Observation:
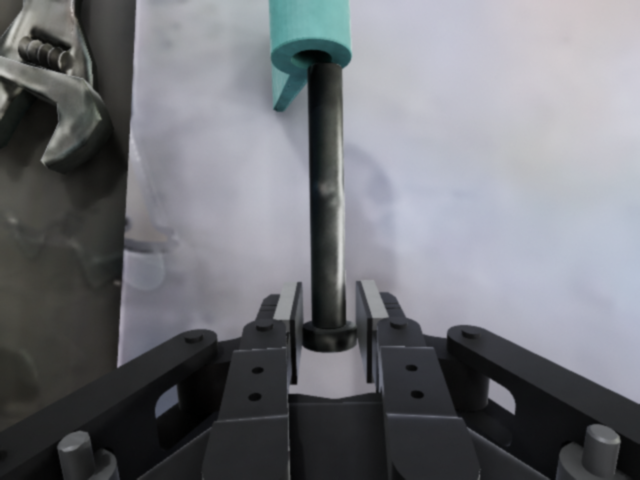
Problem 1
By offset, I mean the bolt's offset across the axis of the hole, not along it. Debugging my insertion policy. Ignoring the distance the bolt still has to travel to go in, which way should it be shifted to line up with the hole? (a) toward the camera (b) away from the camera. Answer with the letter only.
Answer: a

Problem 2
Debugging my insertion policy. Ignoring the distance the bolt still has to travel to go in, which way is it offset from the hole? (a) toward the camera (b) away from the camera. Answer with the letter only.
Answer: b

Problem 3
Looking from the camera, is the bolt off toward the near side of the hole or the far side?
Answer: Far side

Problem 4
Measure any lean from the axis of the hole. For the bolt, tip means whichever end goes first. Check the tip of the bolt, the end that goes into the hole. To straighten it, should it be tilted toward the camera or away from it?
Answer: Away from it

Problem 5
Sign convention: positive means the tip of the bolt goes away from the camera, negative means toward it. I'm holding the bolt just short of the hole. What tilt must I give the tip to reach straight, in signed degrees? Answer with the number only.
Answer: 4

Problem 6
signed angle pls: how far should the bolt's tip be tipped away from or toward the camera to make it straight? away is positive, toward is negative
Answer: +4°

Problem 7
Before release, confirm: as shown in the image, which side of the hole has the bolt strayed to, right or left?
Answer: Right

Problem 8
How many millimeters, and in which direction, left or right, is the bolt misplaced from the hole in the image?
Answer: 5 mm, right
